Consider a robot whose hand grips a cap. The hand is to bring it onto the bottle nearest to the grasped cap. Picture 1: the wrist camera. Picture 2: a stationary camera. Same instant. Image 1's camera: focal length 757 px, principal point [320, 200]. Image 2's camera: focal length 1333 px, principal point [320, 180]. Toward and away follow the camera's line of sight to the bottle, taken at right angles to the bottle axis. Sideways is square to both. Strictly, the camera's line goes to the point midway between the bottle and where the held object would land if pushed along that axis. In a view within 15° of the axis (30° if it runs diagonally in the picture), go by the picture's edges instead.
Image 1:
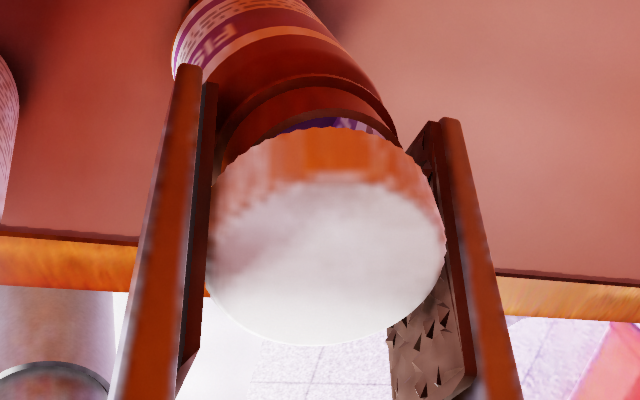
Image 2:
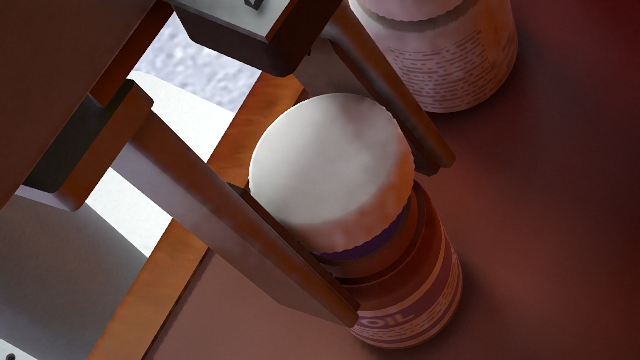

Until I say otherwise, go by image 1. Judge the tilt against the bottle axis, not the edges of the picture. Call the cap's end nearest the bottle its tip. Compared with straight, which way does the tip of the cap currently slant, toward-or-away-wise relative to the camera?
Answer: Toward the camera
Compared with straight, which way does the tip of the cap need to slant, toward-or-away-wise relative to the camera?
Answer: Away from the camera
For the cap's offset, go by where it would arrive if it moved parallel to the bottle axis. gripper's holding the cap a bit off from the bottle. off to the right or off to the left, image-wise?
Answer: to the left
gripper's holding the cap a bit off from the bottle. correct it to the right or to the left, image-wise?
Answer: to the right
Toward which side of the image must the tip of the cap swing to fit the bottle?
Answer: Left
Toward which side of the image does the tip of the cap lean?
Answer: Right
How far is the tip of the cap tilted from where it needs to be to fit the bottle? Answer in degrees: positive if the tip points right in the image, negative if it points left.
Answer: +12°
